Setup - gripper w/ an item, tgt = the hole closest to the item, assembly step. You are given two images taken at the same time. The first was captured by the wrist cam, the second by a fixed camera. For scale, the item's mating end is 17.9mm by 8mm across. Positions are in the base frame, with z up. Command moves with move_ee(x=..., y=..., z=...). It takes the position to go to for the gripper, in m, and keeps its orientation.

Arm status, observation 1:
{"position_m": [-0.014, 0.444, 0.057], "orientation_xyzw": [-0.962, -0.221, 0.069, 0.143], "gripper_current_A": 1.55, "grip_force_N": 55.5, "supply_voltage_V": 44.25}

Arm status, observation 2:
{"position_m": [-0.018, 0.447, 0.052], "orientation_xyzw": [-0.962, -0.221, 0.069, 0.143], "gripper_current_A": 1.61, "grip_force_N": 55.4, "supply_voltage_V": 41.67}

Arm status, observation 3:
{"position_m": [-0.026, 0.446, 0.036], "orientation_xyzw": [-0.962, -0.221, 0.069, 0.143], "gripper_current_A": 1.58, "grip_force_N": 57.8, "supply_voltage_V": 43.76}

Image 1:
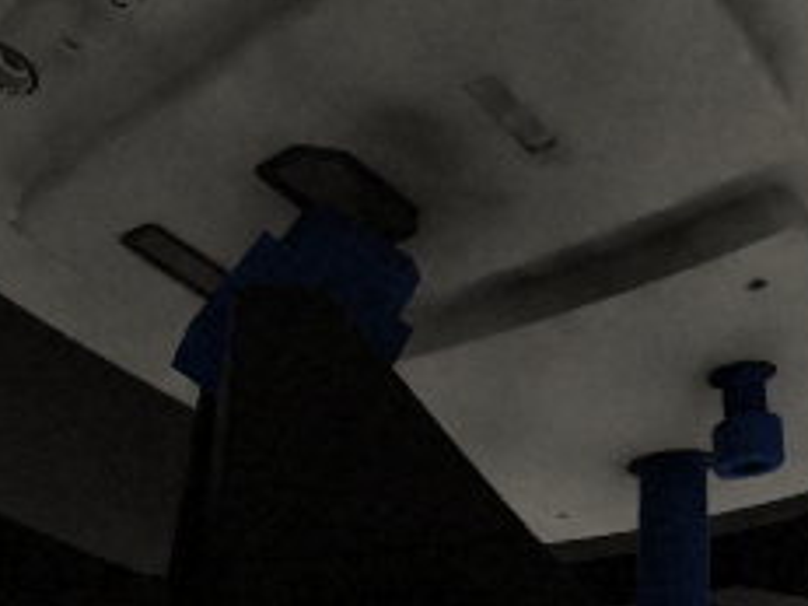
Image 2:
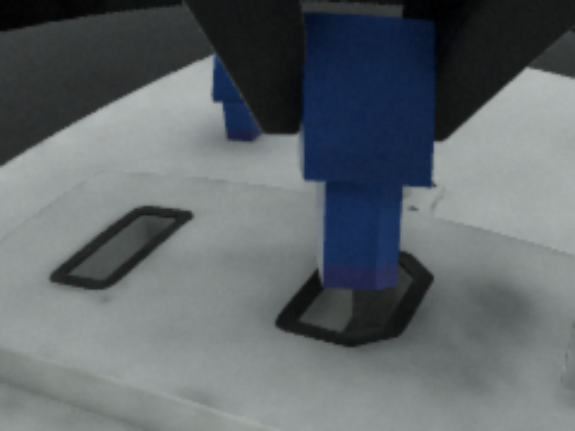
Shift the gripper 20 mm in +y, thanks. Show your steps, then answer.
Now at [-0.026, 0.446, 0.036]
Move by [0.000, 0.020, 0.000]
x: -0.026 + 0.000 = -0.026
y: 0.446 + 0.020 = 0.466
z: 0.036 + 0.000 = 0.036
Answer: move_ee(x=-0.026, y=0.466, z=0.036)
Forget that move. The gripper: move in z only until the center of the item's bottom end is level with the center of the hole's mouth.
move_ee(x=-0.026, y=0.446, z=0.031)
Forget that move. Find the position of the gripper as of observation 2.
[-0.018, 0.447, 0.052]
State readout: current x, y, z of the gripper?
[-0.026, 0.446, 0.036]
